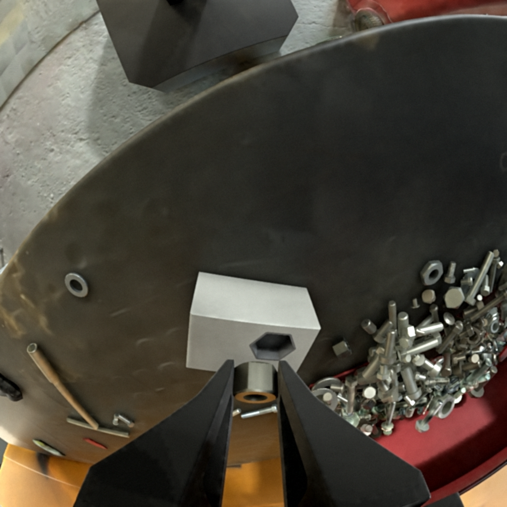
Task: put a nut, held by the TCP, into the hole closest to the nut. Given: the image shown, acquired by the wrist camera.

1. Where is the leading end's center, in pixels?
[255, 369]
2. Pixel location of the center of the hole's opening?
[273, 347]
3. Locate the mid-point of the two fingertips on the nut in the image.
[256, 370]
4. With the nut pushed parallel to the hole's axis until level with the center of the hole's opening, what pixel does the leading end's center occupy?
[254, 342]
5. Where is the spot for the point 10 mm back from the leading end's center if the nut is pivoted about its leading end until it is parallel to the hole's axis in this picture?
[257, 388]
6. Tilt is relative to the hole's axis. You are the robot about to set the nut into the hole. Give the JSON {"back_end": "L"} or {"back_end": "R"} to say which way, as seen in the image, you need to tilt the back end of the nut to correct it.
{"back_end": "R"}
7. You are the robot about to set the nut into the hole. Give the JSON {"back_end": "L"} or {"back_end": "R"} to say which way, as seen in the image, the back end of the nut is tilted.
{"back_end": "L"}
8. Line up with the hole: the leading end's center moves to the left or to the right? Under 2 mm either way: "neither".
Right
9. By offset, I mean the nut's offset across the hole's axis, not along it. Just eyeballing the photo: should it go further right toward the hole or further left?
It should go further right.
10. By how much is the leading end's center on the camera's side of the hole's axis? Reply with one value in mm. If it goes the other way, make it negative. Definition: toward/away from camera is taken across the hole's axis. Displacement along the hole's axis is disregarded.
5.5
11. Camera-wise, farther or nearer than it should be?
Nearer
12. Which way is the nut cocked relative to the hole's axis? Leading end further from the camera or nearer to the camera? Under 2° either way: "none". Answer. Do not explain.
Nearer
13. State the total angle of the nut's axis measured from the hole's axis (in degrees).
12°
